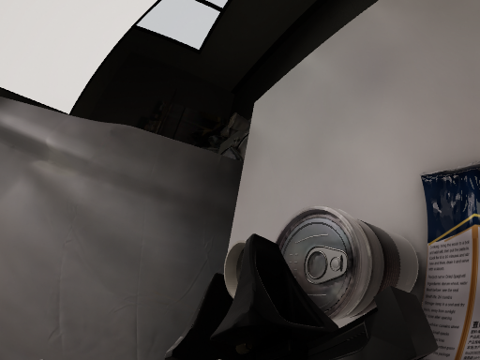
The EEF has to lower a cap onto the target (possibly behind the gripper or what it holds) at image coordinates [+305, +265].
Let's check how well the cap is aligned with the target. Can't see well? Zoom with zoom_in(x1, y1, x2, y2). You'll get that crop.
zoom_in(170, 120, 410, 360)
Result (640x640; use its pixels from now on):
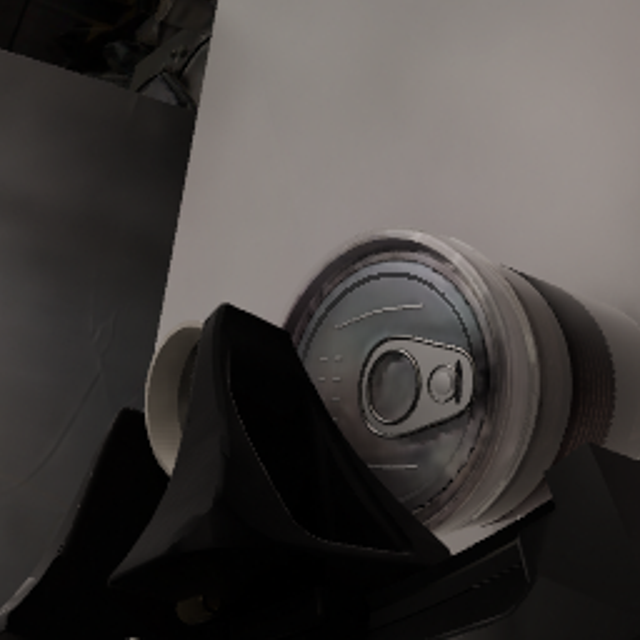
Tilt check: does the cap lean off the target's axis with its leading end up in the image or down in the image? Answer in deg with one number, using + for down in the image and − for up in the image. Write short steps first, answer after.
Leading end at [224, 403]
10 mm back along its center line: [191, 402]
If it were straight, that would be at [189, 398]
The difference has a component of 3.9 px down in the image
At about 4.1 px/mm, that's 3.9 / 4.1 = 1.0 mm
Its rear end leans asin(1.0 / 10) = 6° that way, so its leading end points up in the image
Final answer: -6
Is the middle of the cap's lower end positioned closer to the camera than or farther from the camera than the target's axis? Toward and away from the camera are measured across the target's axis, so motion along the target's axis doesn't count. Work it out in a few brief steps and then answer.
Leading end at [224, 403], target at [361, 386]
Gap along the axis ≈ 14.0 mm
Pushed straight on, it lands at [269, 407]
Its miss has a component of 88.6 px farther from the camera
Scale that way ≈ 2.77 px/mm
Offset = 88.6 / 2.77 = 32.0 mm
Final answer: farther
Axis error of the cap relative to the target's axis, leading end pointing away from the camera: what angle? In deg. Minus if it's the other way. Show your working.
Leading end at [224, 403]
10 mm back along its center line: [191, 402]
If it were straight, that would be at [189, 398]
The difference has a component of 2.2 px closer to the camera
At about 2.12 px/mm, that's 2.2 / 2.12 = 1.0 mm
Its rear end leans asin(1.0 / 10) = 6° that way, so its leading end points farther from the camera
Final answer: 6
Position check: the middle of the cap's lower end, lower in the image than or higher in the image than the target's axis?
lower
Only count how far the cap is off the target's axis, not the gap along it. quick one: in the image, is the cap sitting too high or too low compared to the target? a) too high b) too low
b
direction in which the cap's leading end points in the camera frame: [0.81, 0.25, 0.53]
